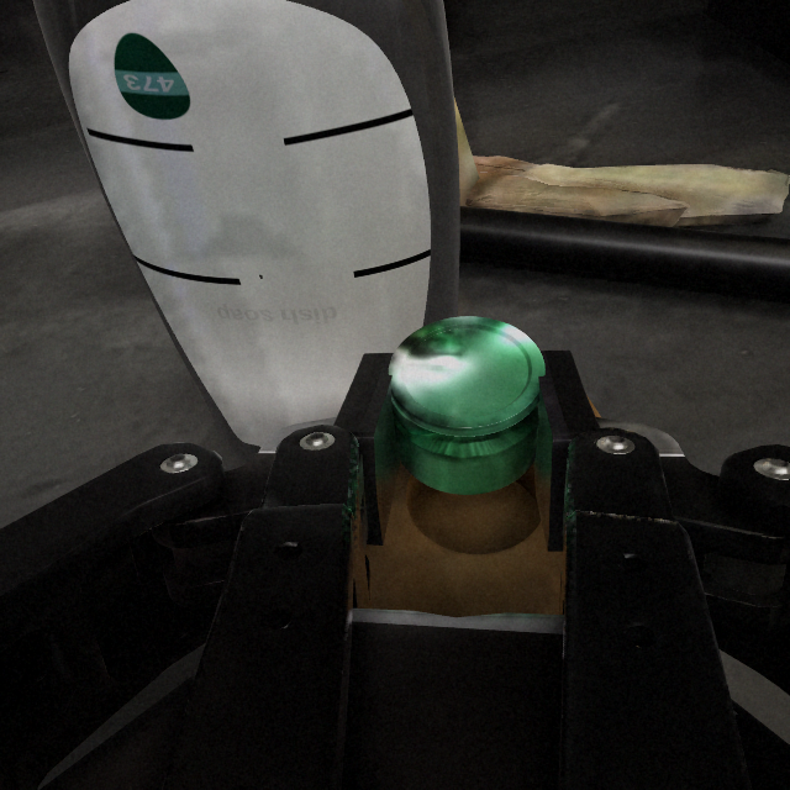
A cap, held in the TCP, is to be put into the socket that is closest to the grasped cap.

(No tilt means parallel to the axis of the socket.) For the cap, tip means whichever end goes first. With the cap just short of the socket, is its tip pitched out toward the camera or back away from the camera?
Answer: Back away from the camera

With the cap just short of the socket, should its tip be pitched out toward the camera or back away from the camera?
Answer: Out toward the camera

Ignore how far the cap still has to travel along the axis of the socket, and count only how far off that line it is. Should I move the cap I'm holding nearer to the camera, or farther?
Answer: I should move it farther.

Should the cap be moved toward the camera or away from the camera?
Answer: away from the camera
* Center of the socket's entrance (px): (475, 493)
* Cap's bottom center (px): (466, 434)
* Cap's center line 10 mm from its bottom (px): (465, 402)
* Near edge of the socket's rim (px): (476, 554)
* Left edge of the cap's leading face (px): (393, 435)
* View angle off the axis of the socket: 37°
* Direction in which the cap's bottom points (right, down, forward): [0.10, 0.67, 0.74]
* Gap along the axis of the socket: 23 mm
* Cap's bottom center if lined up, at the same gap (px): (474, 426)
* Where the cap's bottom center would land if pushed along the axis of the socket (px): (468, 501)
